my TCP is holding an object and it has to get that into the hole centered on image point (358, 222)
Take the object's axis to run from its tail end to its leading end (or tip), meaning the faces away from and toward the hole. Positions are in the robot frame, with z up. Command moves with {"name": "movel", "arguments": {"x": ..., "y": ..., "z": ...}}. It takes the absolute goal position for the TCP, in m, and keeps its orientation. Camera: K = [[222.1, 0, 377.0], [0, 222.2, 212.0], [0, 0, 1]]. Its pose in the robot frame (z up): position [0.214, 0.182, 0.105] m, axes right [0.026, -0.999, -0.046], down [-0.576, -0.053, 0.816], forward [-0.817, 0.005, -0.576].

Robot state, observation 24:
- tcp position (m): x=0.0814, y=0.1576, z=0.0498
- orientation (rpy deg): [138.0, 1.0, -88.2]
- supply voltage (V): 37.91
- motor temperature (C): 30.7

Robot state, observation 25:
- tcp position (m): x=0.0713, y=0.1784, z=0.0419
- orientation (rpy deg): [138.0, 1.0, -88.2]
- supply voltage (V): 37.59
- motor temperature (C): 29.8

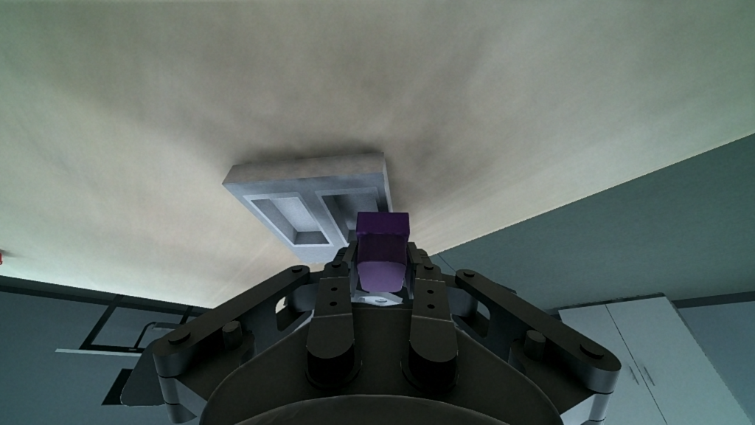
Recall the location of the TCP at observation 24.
x=0.0814, y=0.1576, z=0.0498
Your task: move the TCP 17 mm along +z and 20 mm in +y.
{"name": "movel", "arguments": {"x": 0.0713, "y": 0.1984, "z": 0.0589}}
